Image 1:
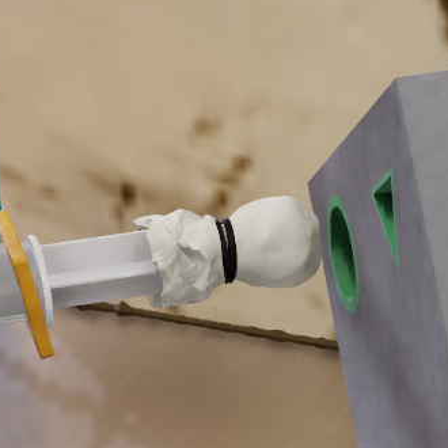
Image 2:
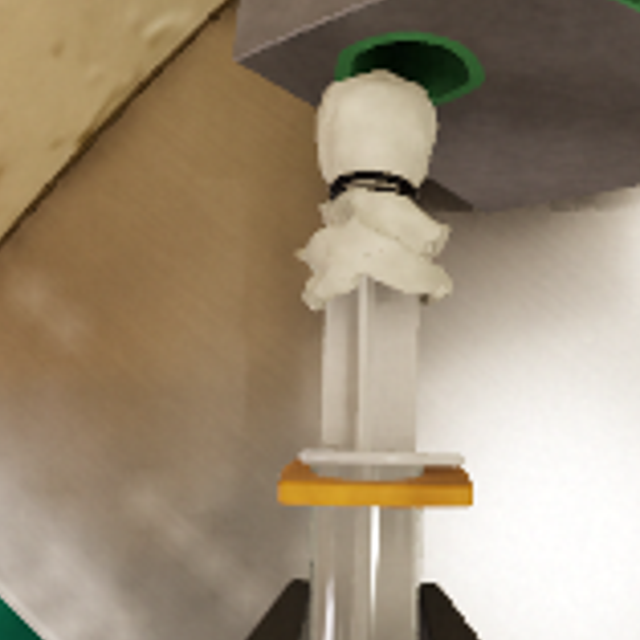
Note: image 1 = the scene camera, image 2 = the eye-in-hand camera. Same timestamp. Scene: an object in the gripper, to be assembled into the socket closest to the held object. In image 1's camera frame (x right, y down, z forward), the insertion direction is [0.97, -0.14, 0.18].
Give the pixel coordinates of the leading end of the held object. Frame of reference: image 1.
(318, 238)

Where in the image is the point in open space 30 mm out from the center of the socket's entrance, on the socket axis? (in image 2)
(409, 241)

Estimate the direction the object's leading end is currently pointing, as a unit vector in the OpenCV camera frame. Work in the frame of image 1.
[0.97, -0.14, 0.18]

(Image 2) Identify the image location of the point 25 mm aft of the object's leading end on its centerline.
(375, 228)

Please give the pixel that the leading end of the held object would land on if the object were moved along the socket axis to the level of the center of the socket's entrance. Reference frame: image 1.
(335, 235)

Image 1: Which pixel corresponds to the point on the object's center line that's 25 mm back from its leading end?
(201, 255)

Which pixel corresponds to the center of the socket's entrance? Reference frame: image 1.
(342, 254)

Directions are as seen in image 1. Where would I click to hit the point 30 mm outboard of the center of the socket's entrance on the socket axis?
(201, 276)

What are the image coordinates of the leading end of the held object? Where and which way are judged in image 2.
(378, 85)

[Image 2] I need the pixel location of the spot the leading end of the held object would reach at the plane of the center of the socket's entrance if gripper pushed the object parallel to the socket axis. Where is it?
(378, 66)

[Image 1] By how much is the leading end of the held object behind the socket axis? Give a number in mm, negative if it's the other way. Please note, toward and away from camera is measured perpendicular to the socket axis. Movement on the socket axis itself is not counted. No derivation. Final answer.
3.7

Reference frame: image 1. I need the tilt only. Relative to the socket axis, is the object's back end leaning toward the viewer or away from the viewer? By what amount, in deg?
0°

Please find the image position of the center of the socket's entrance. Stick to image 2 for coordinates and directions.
(409, 73)

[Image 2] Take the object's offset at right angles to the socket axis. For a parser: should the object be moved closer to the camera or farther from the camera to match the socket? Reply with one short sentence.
It should be moved farther from the camera.

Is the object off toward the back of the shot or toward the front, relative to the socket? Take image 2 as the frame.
Toward the front
